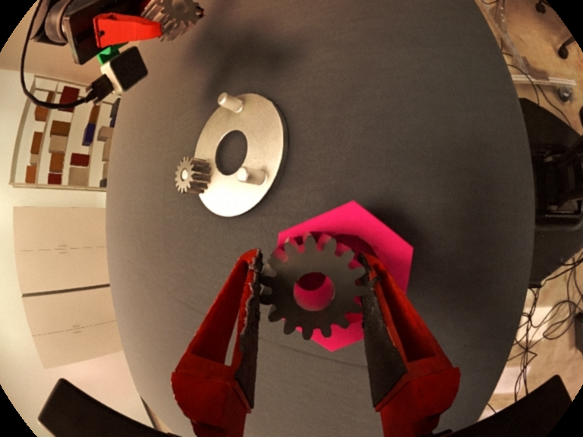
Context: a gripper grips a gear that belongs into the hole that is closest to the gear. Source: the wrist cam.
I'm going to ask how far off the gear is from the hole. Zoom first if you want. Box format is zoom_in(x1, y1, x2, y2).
zoom_in(190, 170, 450, 430)
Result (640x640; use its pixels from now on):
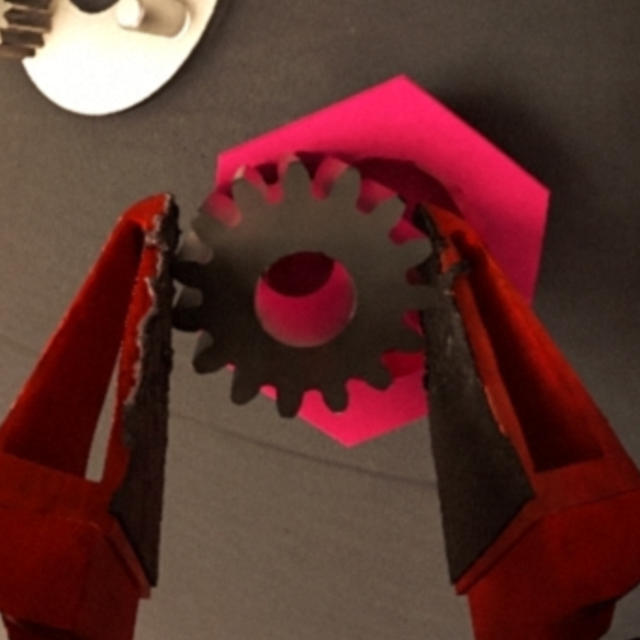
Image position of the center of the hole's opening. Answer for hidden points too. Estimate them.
[379, 274]
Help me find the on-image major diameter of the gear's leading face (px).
214
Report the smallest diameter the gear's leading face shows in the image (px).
205
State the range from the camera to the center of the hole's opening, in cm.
11.6 cm
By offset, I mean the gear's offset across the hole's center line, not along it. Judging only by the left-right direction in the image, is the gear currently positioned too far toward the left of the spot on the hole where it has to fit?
Yes
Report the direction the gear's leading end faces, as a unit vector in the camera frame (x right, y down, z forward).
[0.02, 0.01, 1.00]
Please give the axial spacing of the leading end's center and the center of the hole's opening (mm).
1.8
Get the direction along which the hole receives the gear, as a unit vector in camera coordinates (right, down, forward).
[0.08, 0.05, 1.00]
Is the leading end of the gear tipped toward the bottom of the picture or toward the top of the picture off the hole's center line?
up
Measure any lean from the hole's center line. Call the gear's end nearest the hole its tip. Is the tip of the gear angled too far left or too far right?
Too far left
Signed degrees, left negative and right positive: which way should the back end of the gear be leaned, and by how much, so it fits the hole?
-3.5°
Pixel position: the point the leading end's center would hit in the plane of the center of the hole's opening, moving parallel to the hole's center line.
[296, 258]
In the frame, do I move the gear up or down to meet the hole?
down
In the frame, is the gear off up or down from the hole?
up
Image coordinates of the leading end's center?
[296, 260]
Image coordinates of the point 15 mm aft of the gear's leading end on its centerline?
[301, 281]
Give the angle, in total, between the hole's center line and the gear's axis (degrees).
4.2
